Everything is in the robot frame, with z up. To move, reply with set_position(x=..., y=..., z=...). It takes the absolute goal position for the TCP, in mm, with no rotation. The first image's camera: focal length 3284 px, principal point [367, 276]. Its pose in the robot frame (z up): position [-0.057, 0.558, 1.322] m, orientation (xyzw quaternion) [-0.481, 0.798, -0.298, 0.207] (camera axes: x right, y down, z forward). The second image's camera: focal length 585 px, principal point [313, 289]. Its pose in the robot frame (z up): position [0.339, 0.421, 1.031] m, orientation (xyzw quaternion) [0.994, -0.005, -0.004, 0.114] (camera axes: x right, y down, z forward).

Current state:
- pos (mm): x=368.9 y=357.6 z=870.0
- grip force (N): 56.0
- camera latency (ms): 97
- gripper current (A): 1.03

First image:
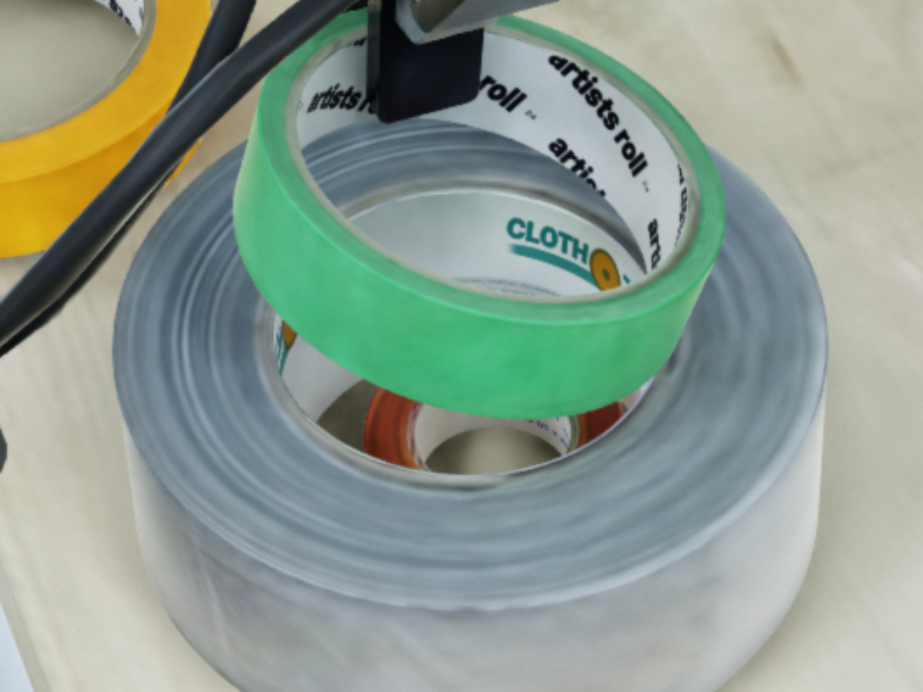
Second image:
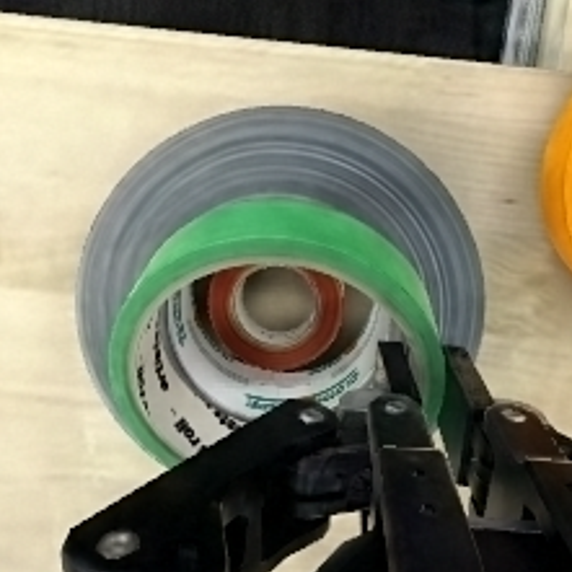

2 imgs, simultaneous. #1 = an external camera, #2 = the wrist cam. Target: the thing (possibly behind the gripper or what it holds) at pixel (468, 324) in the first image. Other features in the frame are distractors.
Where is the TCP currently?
x=368.9 y=357.6 z=870.0

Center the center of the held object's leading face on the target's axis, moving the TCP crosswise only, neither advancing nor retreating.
set_position(x=366.9, y=357.3, z=870.0)
